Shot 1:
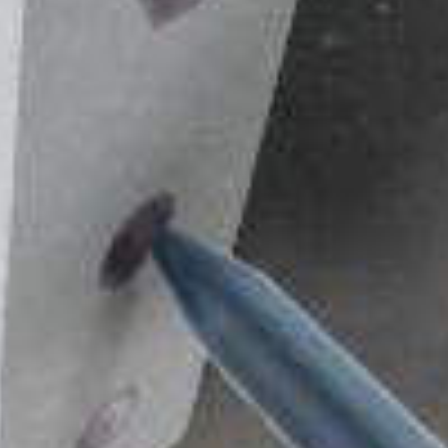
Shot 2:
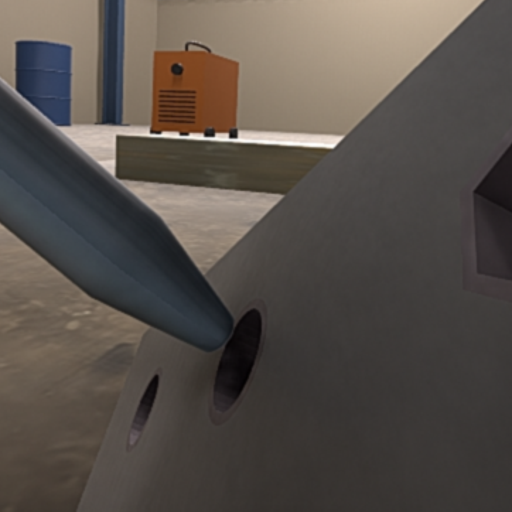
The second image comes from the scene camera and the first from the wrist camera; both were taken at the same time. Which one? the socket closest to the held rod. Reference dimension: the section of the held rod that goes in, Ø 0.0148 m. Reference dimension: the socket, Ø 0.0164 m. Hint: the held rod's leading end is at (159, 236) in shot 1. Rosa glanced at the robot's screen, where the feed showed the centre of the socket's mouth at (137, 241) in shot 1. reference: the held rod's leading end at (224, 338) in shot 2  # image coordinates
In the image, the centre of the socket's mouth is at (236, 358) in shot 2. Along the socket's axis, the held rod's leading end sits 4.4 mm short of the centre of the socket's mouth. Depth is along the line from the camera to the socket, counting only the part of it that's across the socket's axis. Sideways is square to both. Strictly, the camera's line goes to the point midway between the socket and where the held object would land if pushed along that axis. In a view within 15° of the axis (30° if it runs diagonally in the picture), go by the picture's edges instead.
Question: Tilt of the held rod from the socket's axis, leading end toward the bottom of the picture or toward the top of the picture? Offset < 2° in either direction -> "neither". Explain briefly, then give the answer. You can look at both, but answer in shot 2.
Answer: Leading end at (224, 338)
30 mm back along its center line: (67, 206)
If it were straight, that would be at (30, 258)
The difference has a component of 61.8 px toward the top of the picture
At about 7.4 px/mm, that's 61.8 / 7.4 = 8.4 mm
Its back end leans asin(8.4 / 30) = 16° that way, so its leading end points toward the bottom of the picture
Final answer: down
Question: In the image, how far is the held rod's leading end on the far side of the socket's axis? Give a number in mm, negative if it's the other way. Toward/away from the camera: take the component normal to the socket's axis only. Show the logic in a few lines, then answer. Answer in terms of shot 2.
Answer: Shot 2: leading end at (224, 338), socket at (236, 358)
Shot 1: leading end at (159, 236), socket at (137, 241)
Let g be the gap along the axis, d the offset away from shot 2's camera, and s the offset downward in shot 2
s ≈ -2.0 mm
In shot 2 it looks 2.7 mm out along the axis: 0.95 g + 0.32 d = 2.7
In shot 1 it looks -2.8 mm across the axis (down is positive): 0.83 d - 0.56 s = -2.8
Solving: g = 4.4 mm, d = -4.7 mm
Final answer: -4.7
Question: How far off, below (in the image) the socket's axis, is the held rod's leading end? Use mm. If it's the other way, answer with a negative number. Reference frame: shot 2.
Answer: -2.0
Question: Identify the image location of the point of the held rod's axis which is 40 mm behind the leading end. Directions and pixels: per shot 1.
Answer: (320, 400)
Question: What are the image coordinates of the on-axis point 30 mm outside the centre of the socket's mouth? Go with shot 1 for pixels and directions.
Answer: (276, 346)
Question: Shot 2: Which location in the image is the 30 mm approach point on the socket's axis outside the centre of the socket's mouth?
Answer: (56, 284)
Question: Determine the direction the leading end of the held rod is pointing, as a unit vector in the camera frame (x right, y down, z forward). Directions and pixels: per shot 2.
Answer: [0.74, 0.67, 0.13]
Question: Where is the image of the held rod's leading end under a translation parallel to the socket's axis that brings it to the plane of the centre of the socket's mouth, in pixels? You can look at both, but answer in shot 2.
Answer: (250, 349)
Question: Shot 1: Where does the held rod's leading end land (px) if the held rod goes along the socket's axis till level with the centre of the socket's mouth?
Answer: (139, 222)
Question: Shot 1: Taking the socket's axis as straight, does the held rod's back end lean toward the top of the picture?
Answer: no
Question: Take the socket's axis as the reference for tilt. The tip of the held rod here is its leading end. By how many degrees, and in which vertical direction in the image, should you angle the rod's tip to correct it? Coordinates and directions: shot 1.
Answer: 7° down
